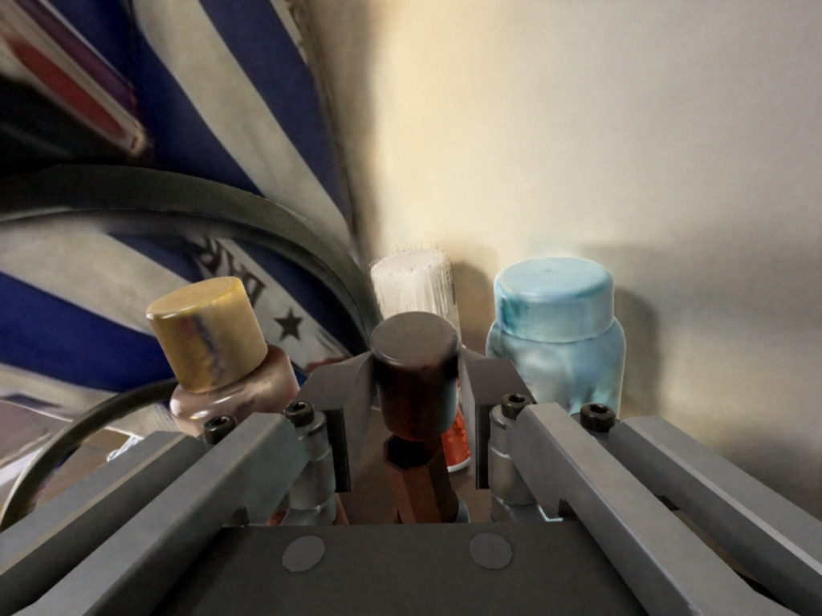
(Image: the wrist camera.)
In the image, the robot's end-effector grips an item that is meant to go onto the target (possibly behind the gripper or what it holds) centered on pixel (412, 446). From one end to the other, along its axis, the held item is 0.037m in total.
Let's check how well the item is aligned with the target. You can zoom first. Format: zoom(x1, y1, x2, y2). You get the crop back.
zoom(350, 280, 580, 510)
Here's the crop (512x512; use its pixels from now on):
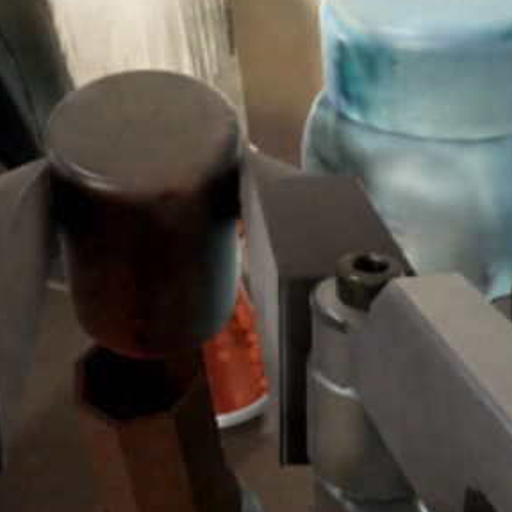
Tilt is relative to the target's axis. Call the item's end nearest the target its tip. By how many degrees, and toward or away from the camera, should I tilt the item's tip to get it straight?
11 degrees, toward the camera.
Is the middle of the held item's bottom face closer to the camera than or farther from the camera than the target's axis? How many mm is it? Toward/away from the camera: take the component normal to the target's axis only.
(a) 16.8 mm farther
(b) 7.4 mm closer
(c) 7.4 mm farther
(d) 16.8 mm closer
c
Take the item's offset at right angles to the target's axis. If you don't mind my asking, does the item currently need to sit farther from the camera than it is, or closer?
closer
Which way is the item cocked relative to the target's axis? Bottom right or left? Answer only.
left
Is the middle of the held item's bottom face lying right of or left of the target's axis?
right
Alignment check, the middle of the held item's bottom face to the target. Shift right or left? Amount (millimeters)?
left, 5.7 mm
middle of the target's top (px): (139, 369)
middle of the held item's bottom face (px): (153, 287)
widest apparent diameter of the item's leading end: 168 px
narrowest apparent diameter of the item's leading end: 132 px
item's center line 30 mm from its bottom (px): (141, 155)
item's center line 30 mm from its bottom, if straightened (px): (118, 138)
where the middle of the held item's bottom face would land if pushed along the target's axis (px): (163, 331)
